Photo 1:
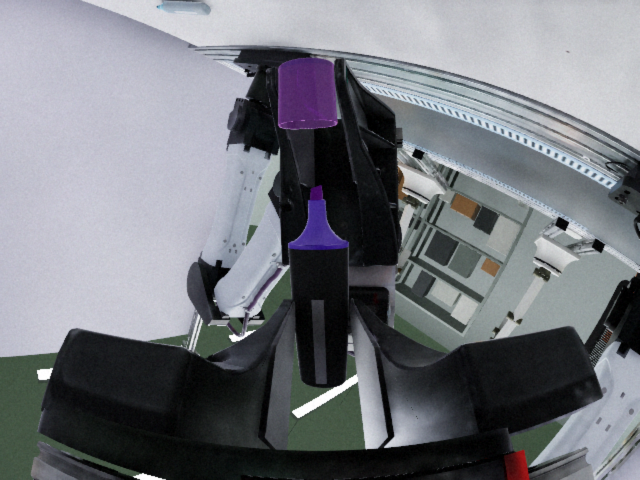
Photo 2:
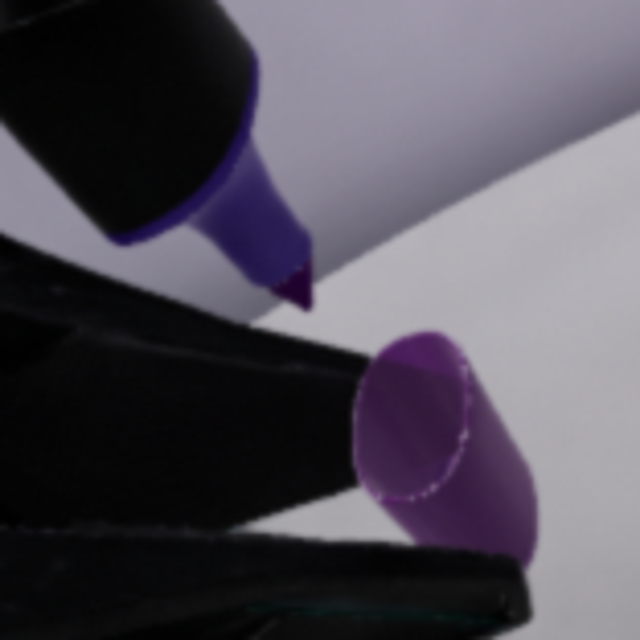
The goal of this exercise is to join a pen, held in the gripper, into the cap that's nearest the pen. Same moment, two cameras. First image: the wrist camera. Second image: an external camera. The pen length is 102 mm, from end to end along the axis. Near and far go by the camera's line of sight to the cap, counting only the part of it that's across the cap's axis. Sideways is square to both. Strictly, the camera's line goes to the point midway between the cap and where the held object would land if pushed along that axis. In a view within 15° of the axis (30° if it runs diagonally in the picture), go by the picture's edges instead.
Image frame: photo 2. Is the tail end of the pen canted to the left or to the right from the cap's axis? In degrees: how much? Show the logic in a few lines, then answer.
Leading end at (310, 296)
30 mm back along its center line: (156, 107)
If it were straight, that would be at (167, 102)
The difference has a component of 12.1 px to the left
At about 11.46 px/mm, that's 12.1 / 11.46 = 1.1 mm
Its tail end leans asin(1.1 / 30) = 2° that way, so its leading end points to the right
Answer: Left, 2°
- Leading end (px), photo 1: (316, 185)
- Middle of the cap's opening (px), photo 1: (307, 124)
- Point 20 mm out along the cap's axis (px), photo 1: (308, 167)
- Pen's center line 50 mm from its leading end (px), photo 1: (320, 292)
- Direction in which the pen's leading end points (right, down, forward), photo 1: [-0.03, -0.99, -0.16]
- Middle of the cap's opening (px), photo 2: (410, 412)
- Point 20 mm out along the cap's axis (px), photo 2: (342, 319)
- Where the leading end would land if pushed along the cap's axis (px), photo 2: (411, 431)
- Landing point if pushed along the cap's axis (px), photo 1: (314, 124)
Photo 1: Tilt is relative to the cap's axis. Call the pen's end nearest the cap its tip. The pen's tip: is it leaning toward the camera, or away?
toward
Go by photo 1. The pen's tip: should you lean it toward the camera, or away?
away
